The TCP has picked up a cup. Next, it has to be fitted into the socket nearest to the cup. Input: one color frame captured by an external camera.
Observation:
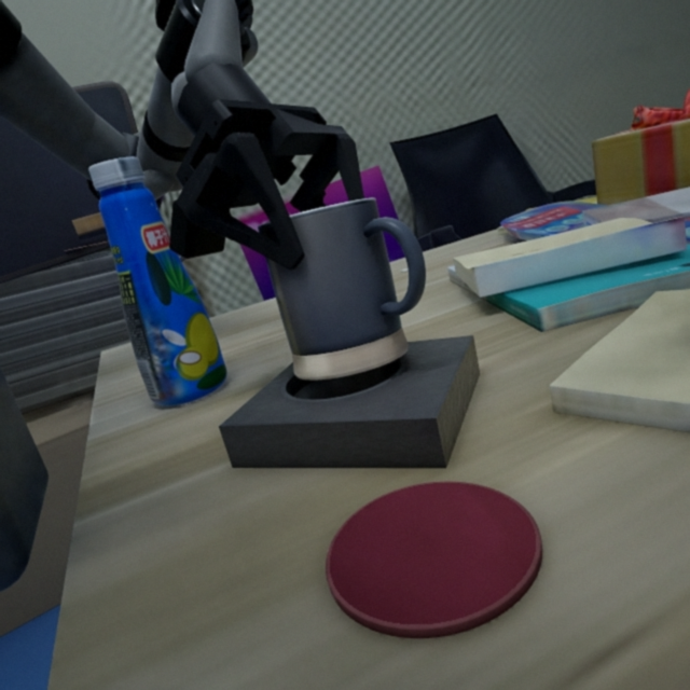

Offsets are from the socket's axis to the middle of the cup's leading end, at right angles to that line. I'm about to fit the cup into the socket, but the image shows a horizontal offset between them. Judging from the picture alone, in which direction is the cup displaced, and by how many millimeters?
Right, 8.0 mm.
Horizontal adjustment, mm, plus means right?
-8.0 mm
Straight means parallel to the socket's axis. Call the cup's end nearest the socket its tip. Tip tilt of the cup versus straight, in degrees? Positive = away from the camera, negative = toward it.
-6°
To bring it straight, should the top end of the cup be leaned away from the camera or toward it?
Lean it 6 degrees toward the camera.
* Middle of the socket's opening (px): (343, 373)
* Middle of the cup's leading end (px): (352, 362)
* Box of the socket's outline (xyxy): [285, 351, 401, 399]
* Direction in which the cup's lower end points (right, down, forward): [0.24, 0.95, 0.18]
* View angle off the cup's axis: 78°
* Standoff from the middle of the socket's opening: 6.6 mm
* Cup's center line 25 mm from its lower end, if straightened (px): (343, 328)
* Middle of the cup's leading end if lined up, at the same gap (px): (340, 364)
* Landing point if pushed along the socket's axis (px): (354, 370)
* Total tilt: 6°
